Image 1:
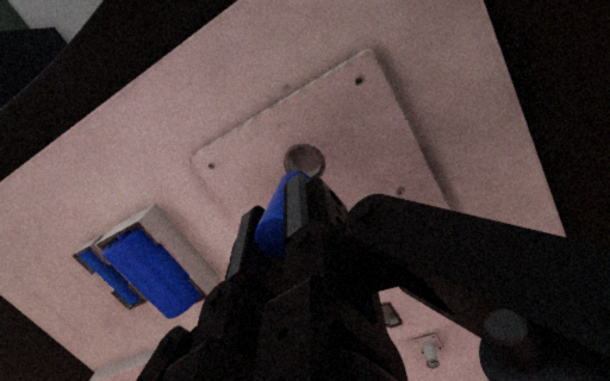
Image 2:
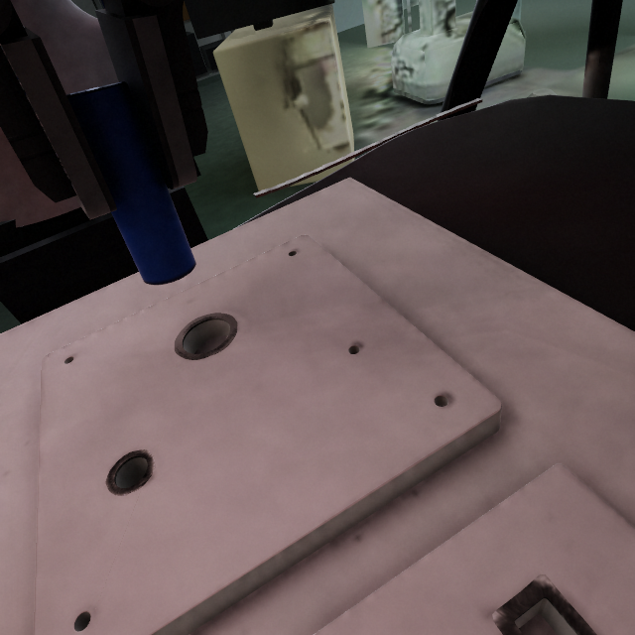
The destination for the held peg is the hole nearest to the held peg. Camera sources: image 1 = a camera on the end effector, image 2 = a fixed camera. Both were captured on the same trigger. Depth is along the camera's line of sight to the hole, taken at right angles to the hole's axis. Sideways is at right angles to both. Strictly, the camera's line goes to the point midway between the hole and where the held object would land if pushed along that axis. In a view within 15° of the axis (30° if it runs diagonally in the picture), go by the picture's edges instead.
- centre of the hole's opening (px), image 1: (304, 164)
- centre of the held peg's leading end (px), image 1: (296, 187)
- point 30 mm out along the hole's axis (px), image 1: (296, 190)
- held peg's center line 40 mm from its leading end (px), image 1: (282, 226)
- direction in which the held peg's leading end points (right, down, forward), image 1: [0.10, -0.35, 0.93]
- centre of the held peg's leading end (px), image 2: (170, 272)
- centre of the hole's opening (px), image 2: (206, 335)
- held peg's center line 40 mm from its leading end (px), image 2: (110, 130)
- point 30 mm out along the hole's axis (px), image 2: (166, 263)
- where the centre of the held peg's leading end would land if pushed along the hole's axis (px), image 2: (205, 335)
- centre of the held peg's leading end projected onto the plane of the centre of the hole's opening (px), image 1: (303, 163)
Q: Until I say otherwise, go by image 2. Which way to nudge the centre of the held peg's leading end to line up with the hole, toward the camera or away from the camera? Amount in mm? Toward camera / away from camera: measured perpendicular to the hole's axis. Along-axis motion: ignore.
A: 0 mm
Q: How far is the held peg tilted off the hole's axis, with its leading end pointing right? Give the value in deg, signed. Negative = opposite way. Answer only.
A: -5
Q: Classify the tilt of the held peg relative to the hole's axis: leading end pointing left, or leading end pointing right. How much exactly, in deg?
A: left, 5°
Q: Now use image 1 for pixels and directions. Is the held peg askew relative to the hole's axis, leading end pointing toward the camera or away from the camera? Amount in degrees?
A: away, 8°
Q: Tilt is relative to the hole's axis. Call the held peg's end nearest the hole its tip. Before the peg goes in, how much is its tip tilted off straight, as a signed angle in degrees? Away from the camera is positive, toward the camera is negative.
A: +8°
